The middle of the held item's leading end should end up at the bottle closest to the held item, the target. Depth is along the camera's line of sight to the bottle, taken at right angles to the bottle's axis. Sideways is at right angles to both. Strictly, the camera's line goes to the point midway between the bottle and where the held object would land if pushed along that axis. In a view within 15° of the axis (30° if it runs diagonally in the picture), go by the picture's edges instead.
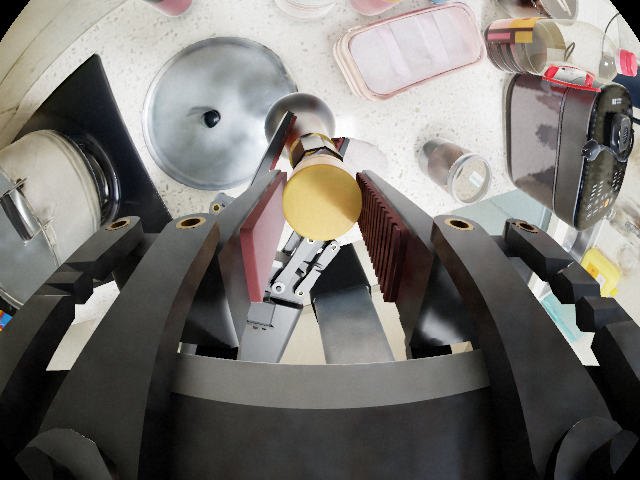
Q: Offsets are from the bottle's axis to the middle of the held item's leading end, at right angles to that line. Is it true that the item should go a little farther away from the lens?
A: No

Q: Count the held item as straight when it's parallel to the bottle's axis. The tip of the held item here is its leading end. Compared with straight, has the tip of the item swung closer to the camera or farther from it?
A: farther

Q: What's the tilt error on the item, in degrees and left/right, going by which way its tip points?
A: 5° right

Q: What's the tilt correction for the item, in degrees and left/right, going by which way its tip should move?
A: 5° left

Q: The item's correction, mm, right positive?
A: 2.3 mm
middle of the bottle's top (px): (320, 171)
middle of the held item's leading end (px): (321, 185)
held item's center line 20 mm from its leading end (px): (321, 196)
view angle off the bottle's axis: 21°
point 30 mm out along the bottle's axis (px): (330, 193)
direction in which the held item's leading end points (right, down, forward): [0.00, -0.45, 0.89]
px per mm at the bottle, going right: 1.9
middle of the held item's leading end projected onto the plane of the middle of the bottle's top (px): (319, 181)
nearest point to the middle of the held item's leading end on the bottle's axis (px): (321, 174)
